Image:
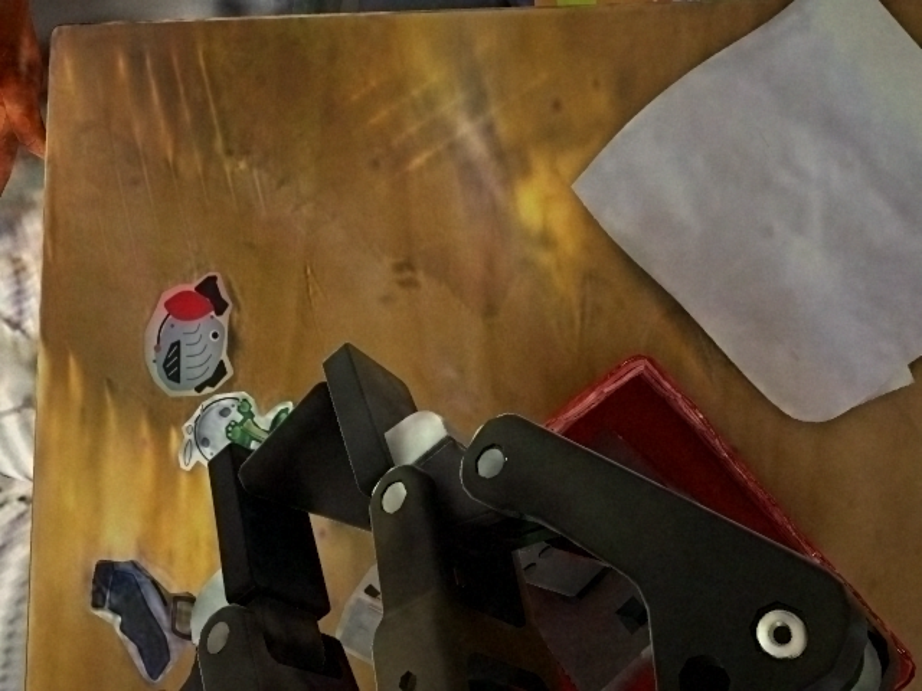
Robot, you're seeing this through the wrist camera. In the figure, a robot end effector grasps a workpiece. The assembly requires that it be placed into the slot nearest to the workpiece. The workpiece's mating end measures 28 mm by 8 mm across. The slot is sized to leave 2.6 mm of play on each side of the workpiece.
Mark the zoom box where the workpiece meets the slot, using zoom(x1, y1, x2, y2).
zoom(480, 480, 670, 670)
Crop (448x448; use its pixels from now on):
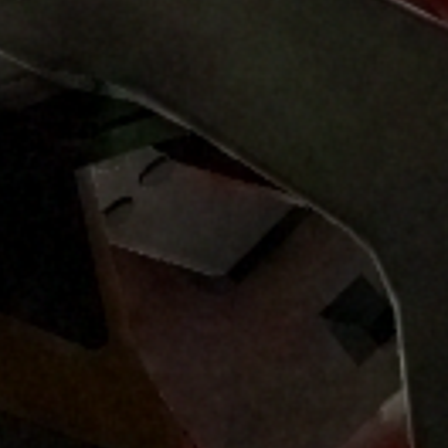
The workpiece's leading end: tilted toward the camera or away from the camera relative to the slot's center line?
toward
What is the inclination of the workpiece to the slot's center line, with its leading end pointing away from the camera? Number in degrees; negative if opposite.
-3
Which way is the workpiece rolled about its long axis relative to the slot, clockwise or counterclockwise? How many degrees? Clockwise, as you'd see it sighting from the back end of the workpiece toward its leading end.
counterclockwise, 1°
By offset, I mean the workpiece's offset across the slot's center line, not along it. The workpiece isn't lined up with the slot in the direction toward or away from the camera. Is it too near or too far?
Too near
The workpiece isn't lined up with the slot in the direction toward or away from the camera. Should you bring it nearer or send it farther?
Farther
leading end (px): (268, 202)
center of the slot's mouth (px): (261, 201)
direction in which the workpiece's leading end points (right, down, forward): [0.51, 0.38, 0.77]
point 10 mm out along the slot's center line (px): (238, 192)
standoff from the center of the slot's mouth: 4.2 mm
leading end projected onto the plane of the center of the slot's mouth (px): (278, 206)
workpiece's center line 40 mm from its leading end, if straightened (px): (166, 161)
